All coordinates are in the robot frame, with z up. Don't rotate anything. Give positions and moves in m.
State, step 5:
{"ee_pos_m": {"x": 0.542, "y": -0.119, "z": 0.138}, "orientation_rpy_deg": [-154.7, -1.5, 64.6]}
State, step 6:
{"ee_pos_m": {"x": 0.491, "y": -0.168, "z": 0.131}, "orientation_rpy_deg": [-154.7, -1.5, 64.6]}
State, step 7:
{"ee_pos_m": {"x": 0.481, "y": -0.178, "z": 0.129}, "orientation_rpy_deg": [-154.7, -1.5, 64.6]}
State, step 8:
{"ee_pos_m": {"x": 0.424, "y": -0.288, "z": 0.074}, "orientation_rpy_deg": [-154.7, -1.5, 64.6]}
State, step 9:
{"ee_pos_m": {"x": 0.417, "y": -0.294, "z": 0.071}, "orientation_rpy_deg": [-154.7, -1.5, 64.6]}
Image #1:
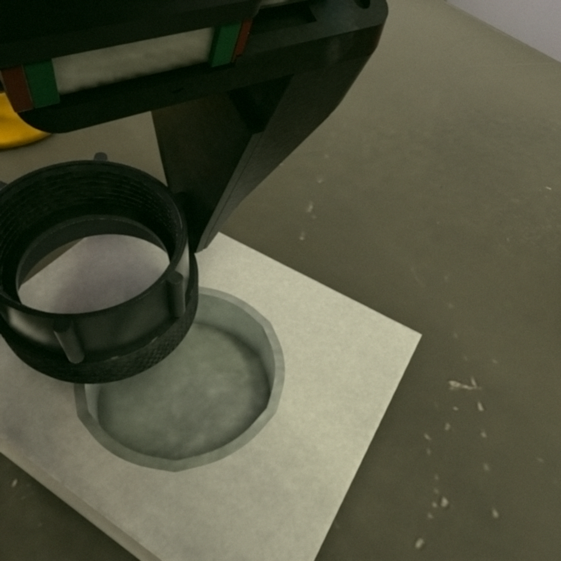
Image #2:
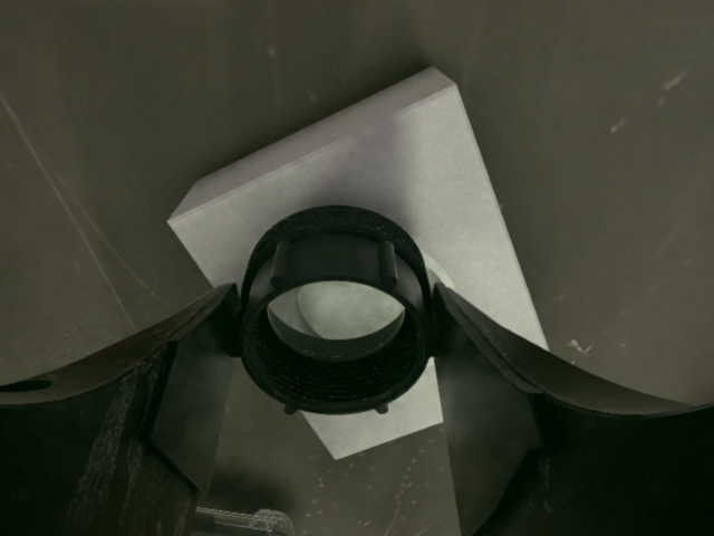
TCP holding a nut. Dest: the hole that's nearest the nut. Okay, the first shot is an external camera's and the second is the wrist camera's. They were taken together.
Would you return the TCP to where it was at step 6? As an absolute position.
{"x": 0.491, "y": -0.168, "z": 0.131}
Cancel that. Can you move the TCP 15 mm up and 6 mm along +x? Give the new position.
{"x": 0.423, "y": -0.294, "z": 0.086}
